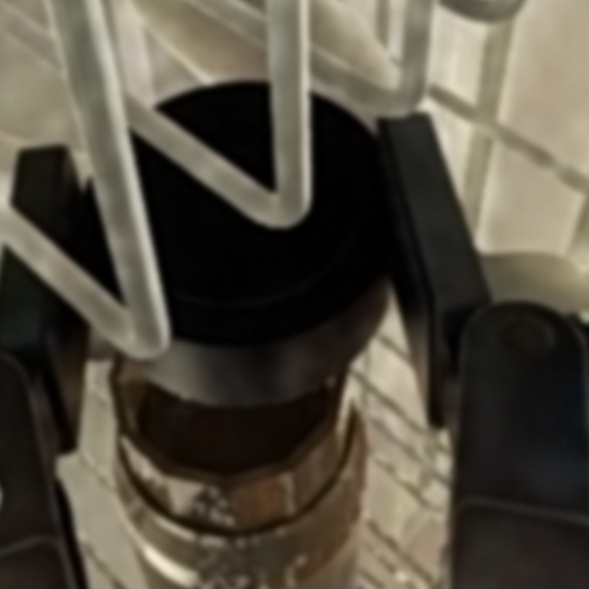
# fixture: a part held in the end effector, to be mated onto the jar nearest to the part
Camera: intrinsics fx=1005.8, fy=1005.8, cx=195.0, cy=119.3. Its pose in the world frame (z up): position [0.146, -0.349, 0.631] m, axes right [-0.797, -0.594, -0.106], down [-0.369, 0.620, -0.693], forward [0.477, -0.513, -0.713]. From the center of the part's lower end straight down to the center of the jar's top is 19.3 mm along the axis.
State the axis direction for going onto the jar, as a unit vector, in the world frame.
[0.00, 0.00, -1.00]
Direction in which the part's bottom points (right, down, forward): [0.11, 0.64, 0.76]
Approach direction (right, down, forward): [0.11, 0.69, 0.71]
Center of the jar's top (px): [226, 371]

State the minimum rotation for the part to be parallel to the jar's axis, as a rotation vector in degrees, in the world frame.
[3, 2, 0]
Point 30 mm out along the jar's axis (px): [208, 261]
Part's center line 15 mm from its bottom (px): [236, 212]
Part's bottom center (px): [244, 268]

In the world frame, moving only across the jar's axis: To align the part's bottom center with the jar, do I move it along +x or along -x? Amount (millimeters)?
-x, 0.1 mm
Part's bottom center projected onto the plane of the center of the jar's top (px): [252, 337]

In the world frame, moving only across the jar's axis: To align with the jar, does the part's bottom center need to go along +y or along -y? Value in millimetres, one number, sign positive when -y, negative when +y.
-7.5

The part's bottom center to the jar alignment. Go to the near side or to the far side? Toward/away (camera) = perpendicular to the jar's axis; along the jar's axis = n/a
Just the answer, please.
Near side

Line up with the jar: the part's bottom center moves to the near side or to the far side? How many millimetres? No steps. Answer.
Near side, 5.6 mm

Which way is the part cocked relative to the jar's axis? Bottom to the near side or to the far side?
Far side

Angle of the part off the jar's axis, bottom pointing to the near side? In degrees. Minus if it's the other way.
-4
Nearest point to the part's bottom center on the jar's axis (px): [215, 304]
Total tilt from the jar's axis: 4°
